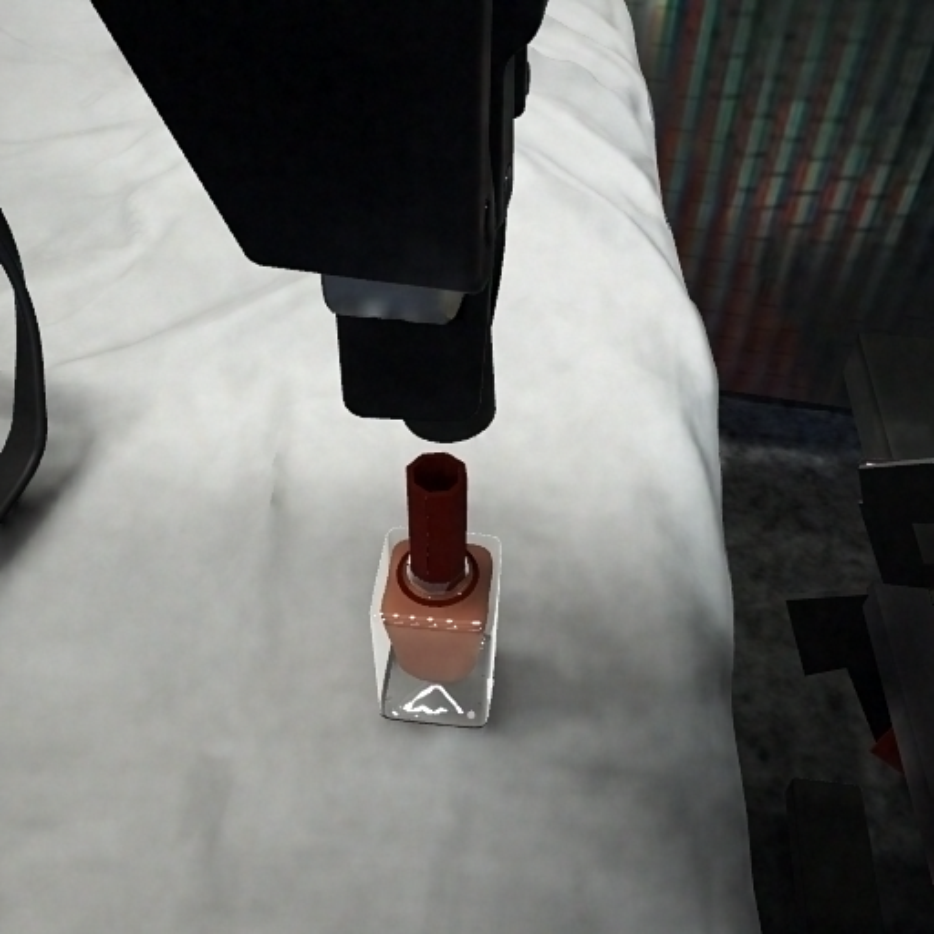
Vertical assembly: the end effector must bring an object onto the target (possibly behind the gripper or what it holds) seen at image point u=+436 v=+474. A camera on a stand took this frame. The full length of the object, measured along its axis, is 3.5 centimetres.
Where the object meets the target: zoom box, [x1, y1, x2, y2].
[320, 320, 550, 550]
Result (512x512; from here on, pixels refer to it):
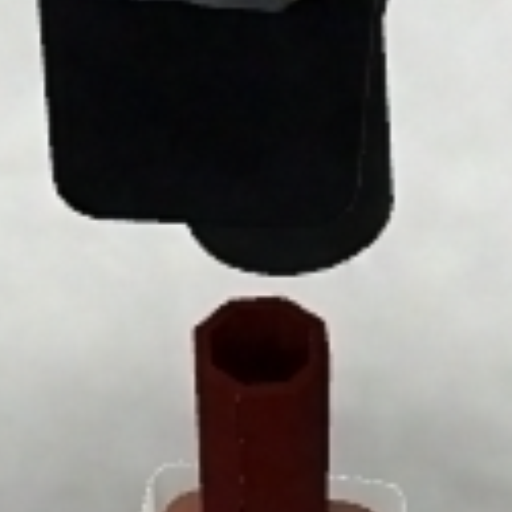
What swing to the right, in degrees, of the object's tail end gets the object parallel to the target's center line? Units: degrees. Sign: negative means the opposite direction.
4.5
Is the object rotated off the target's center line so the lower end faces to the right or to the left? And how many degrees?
Right, 4.5°
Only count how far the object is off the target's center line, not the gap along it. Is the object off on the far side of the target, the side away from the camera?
No
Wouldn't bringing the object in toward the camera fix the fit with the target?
No
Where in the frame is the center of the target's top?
(261, 345)
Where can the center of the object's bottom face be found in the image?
(289, 205)
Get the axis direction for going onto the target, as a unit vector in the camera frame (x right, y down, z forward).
[-0.02, 0.69, 0.73]
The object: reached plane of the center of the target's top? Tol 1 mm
No
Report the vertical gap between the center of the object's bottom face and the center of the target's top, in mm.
19.3 mm
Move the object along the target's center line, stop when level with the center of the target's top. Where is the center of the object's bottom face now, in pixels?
(289, 367)
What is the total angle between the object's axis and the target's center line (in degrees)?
4.6°
